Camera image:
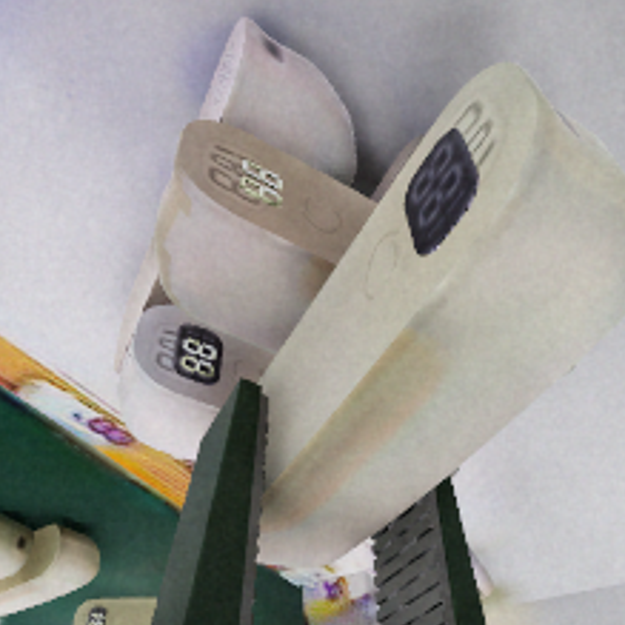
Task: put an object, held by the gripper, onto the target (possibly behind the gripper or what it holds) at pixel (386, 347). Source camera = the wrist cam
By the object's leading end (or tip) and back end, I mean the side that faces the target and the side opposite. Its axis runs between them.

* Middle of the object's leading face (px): [365, 333]
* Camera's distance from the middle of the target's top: 14.2 cm
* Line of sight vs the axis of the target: 46.4 degrees
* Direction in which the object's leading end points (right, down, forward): [-0.07, -0.78, 0.62]
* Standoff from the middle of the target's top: 7.3 mm
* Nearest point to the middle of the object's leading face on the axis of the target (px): [389, 370]
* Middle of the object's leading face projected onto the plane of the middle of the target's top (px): [362, 309]
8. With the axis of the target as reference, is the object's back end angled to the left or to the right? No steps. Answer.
Right
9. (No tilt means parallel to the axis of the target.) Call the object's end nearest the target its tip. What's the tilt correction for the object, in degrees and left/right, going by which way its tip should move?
2.0° right
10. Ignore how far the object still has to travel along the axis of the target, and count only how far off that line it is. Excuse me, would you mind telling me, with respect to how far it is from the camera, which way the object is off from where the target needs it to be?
Too near the camera
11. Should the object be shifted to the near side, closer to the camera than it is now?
No
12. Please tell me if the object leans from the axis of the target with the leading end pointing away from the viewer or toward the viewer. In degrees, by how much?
Away, 3.0 degrees
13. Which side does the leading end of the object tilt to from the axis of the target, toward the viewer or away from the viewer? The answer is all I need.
Away
